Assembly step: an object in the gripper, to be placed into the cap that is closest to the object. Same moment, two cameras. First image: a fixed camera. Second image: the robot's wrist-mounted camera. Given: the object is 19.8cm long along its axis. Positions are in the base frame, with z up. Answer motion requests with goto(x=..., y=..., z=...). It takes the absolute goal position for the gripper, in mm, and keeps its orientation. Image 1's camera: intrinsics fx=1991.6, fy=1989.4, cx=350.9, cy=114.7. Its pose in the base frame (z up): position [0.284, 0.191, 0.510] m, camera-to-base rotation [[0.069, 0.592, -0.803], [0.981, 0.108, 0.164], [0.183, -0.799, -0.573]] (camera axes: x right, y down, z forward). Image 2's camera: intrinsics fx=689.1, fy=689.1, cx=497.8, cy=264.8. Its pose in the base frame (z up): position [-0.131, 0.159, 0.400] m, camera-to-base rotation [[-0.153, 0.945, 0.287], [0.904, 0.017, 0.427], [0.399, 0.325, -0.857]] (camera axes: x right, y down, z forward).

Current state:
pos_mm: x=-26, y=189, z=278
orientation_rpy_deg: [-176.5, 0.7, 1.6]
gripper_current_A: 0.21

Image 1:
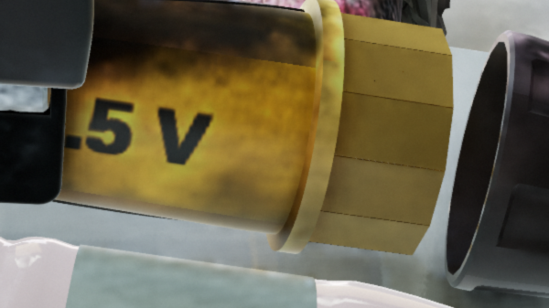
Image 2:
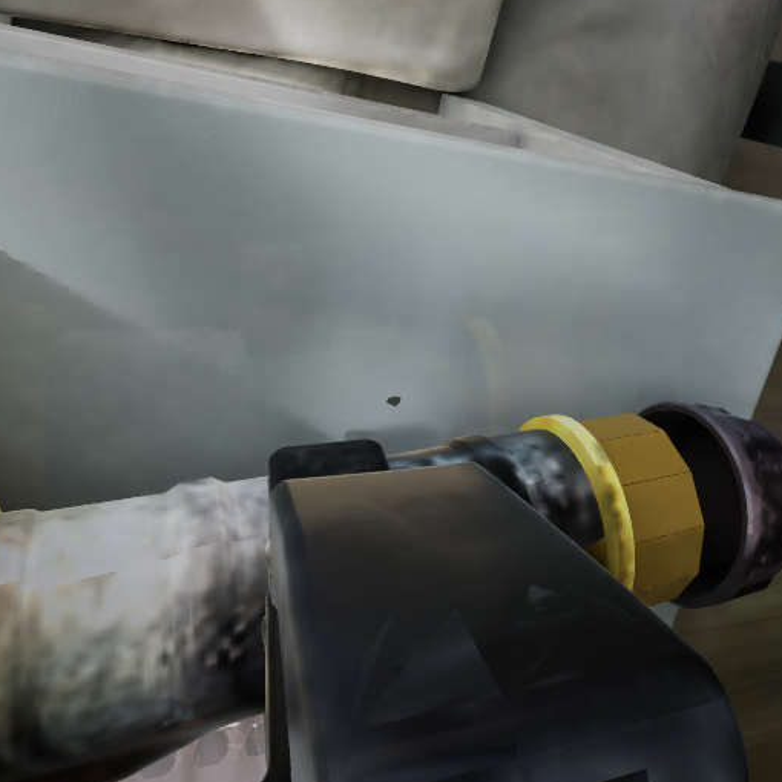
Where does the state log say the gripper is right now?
x=-26, y=189, z=278

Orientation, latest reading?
[-176.5, 0.7, 1.6]

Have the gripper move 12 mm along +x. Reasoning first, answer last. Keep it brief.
Now at x=-26, y=189, z=278
Move by x=12, y=0, z=0
x: -26 + 12 = -14
y: 189 + 0 = 189
z: 278 + 0 = 278
Answer: goto(x=-14, y=189, z=278)
